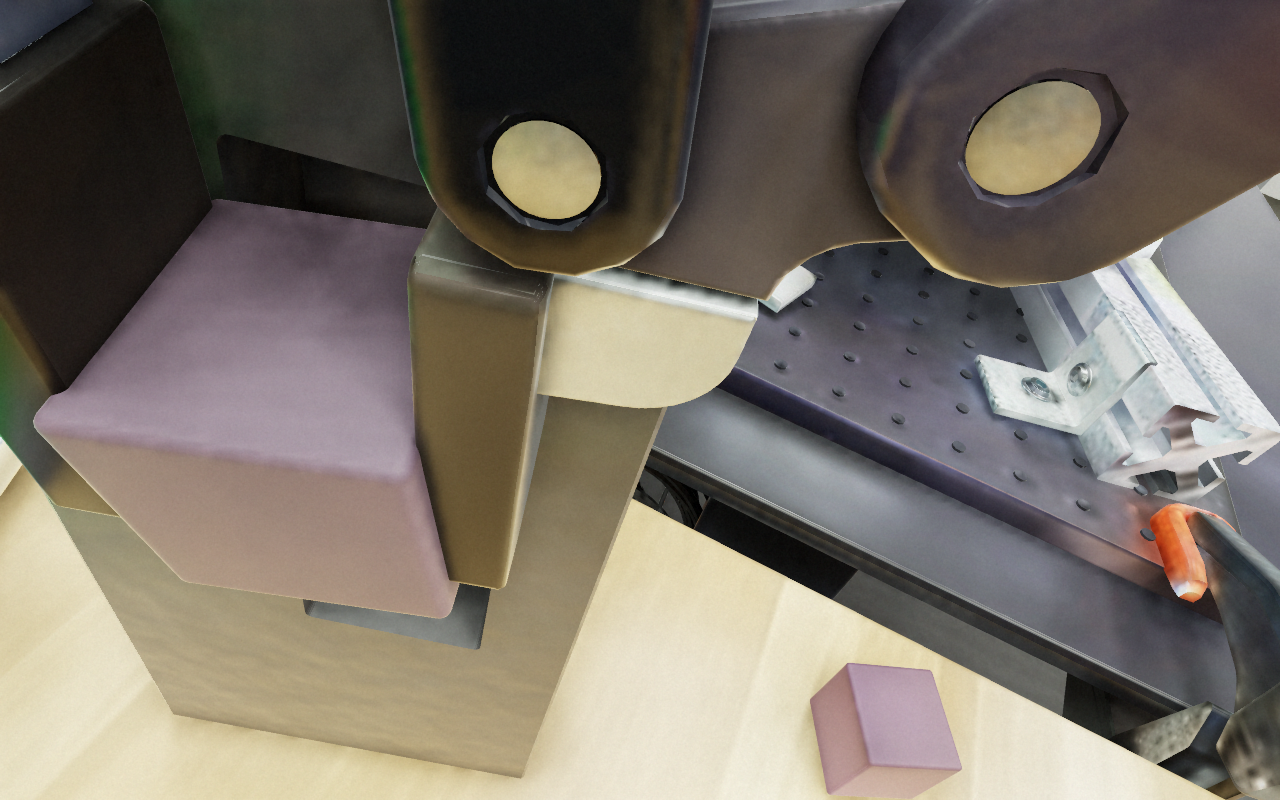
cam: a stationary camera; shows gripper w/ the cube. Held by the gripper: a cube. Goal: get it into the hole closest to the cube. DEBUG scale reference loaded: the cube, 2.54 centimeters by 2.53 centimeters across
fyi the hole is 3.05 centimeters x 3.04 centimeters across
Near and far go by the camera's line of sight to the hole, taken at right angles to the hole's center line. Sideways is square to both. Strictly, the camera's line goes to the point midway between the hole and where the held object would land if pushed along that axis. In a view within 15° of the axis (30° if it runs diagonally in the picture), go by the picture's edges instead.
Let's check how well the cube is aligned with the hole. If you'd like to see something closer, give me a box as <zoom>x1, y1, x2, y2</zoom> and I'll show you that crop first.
<zoom>10, 20, 720, 730</zoom>
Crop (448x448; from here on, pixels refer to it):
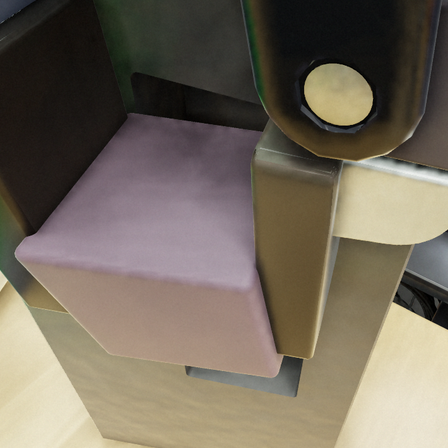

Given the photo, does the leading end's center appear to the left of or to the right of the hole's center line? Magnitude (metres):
0.000 m

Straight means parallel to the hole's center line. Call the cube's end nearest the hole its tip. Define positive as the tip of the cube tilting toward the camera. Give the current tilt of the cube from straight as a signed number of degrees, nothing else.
6

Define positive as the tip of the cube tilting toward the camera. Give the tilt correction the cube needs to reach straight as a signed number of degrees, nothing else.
-6

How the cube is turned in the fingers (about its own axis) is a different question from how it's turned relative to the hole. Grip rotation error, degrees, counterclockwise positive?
+6°

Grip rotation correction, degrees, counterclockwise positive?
-6°

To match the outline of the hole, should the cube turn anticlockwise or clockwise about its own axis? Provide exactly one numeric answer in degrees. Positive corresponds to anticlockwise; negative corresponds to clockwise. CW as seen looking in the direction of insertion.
-8

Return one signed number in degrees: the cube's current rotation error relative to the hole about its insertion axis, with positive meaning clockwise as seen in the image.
-8

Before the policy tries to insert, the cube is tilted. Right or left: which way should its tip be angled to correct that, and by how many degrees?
Right, 3 degrees

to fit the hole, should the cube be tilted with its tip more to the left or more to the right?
right

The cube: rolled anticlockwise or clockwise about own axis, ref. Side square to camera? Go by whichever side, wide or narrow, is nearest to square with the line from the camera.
Anticlockwise

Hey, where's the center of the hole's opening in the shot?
(240, 182)

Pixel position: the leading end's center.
(234, 186)

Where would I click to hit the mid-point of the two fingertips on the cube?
(204, 269)

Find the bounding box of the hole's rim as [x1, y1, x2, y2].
[128, 69, 345, 263]

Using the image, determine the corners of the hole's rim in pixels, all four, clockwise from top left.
(128, 69), (345, 127), (320, 263), (158, 225)

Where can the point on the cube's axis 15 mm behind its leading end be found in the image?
(197, 261)

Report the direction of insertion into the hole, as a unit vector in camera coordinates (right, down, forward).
[0.10, -0.69, 0.71]

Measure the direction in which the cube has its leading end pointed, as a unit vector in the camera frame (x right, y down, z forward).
[0.11, -0.77, 0.63]

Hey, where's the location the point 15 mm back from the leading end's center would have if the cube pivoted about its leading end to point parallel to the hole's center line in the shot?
(195, 253)

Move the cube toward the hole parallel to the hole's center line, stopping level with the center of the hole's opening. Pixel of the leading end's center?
(238, 180)

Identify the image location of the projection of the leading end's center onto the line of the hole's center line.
(236, 189)
